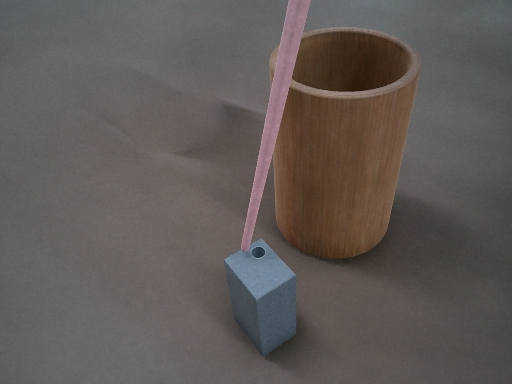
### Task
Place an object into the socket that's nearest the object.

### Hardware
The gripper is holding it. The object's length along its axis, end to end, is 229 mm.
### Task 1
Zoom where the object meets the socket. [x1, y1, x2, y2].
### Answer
[200, 200, 300, 300]
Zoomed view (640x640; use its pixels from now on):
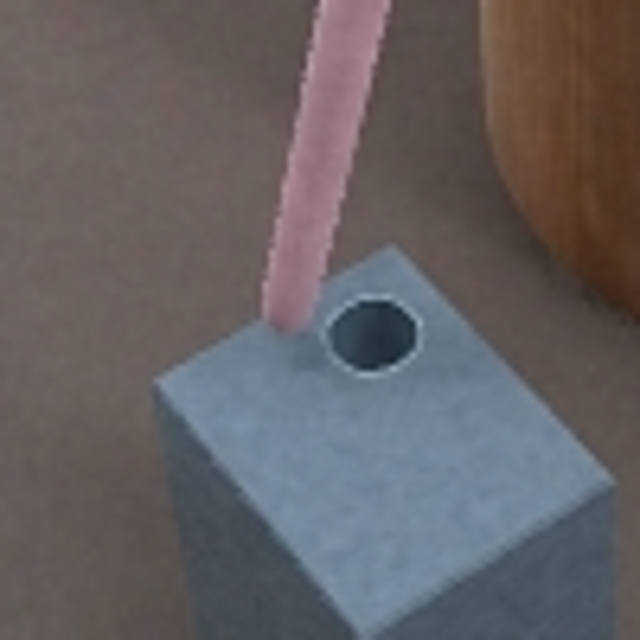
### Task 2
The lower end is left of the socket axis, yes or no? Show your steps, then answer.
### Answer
Lower end at (282, 329), socket at (373, 334)
Gap along the axis ≈ 3.0 mm
Pushed straight in, it lands at (285, 352)
Its miss has a component of 88.7 px left
Scale that way ≈ 12.22 px/mm
Offset = 88.7 / 12.22 = 7.3 mm
=> Yes
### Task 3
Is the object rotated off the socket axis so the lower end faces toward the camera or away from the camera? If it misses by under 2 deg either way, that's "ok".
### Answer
Toward
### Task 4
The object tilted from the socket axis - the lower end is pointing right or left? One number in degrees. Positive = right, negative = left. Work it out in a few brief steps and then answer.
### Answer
Lower end at (282, 329)
20 mm back along its center line: (325, 137)
If it were straight, that would be at (261, 163)
The difference has a component of 66.0 px right
At about 13.07 px/mm, that's 66.0 / 13.07 = 5.0 mm
Its upper end leans asin(5.0 / 20) = 14° that way, so its lower end points left
=> -14
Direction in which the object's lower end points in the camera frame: [-0.18, 0.81, 0.55]
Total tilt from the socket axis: 17 deg
